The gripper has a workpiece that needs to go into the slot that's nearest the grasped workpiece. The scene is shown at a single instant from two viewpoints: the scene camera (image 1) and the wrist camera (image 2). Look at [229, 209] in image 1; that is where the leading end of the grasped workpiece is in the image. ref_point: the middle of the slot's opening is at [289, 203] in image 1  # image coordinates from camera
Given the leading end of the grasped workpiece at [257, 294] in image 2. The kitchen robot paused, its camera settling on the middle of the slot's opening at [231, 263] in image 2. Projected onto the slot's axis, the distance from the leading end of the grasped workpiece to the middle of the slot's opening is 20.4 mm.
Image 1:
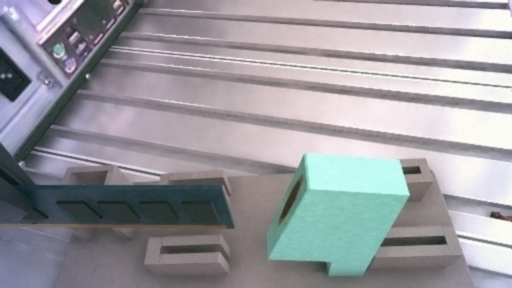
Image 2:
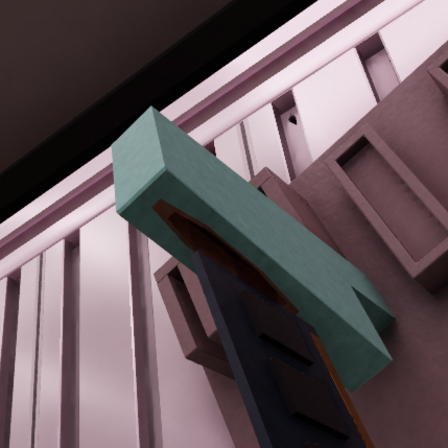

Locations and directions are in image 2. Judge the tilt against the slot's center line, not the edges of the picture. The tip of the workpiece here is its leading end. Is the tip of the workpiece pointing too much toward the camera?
Yes

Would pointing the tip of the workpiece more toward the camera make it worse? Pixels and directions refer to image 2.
Yes

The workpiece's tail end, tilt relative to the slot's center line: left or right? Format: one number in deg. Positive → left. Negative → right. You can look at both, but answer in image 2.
-4

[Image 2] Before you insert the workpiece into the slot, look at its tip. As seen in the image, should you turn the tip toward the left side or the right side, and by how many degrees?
The right side, 4 degrees

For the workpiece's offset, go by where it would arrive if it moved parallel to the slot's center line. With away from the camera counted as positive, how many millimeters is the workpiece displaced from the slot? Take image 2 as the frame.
-6.8 mm

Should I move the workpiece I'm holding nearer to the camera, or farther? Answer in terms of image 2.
I should move it farther.

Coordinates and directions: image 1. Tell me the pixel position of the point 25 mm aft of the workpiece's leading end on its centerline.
[152, 209]

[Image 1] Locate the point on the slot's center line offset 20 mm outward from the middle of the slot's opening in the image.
[230, 200]

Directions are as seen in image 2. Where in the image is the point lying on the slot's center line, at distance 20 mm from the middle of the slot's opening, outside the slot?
[252, 329]

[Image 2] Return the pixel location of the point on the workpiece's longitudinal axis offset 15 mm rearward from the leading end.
[291, 368]

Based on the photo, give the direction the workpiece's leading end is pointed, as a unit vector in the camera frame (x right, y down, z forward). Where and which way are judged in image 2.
[-0.34, -0.62, 0.71]

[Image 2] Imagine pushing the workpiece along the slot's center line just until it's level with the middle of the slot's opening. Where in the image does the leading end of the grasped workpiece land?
[234, 229]

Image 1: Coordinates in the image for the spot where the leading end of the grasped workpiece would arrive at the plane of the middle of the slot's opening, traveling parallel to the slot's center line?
[293, 212]

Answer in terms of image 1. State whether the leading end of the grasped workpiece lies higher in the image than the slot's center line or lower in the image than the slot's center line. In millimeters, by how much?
lower, 2.9 mm
